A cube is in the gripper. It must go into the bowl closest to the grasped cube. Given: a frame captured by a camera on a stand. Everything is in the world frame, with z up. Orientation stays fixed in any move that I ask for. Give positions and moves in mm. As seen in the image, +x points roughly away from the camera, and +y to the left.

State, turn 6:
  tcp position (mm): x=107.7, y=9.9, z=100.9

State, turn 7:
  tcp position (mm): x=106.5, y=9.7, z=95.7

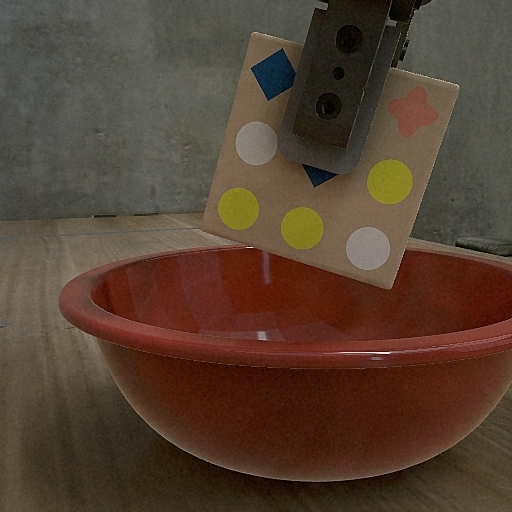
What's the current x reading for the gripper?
106.5 mm
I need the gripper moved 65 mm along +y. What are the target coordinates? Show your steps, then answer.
Now at x=106.5, y=9.7, z=95.7
Move by x=0.0, y=65.0, z=0.0
x: 106.5 + 0.0 = 106.5
y: 9.7 + 65.0 = 74.7
z: 95.7 + 0.0 = 95.7
Answer: x=106.5, y=74.7, z=95.7
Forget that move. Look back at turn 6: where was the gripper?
x=107.7, y=9.9, z=100.9
